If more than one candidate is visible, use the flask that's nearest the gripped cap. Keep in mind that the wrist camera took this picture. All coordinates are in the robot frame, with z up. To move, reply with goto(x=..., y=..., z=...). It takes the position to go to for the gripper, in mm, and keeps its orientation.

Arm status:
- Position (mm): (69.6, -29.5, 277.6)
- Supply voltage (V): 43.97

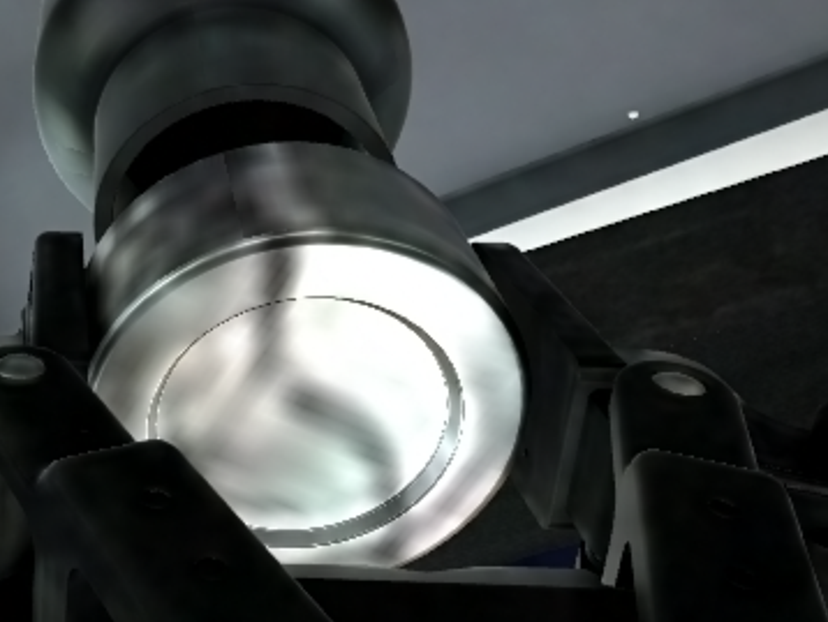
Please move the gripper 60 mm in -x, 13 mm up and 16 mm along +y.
goto(x=9.6, y=-13.5, z=290.6)
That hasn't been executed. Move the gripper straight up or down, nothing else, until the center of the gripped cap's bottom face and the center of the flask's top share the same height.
goto(x=69.6, y=-29.5, z=255.5)
